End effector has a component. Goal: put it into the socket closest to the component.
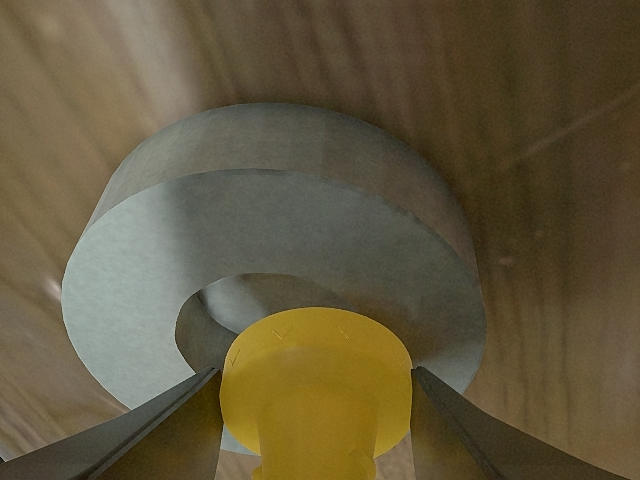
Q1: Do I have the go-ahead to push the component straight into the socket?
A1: No. Swing the component's tail end 3° farther from the camera, pivoting on its leading end. Shift the component 10.6 mm left and 1.5 mm closer to the camera. Then push it straight in.
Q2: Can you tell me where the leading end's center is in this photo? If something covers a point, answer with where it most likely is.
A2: (318, 374)
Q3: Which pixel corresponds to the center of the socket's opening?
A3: (272, 344)
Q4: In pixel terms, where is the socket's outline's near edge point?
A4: (277, 272)
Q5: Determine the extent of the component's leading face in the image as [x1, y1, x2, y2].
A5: [224, 307, 412, 432]
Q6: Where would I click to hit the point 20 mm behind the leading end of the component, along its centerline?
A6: (316, 455)
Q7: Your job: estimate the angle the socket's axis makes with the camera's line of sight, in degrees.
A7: 50°
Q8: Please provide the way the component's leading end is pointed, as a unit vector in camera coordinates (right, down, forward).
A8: [0.02, -0.61, 0.79]
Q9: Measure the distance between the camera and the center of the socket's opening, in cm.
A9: 15.0 cm
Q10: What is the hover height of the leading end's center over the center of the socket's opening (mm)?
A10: 5.9 mm
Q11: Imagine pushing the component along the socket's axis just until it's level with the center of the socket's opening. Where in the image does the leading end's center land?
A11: (319, 353)
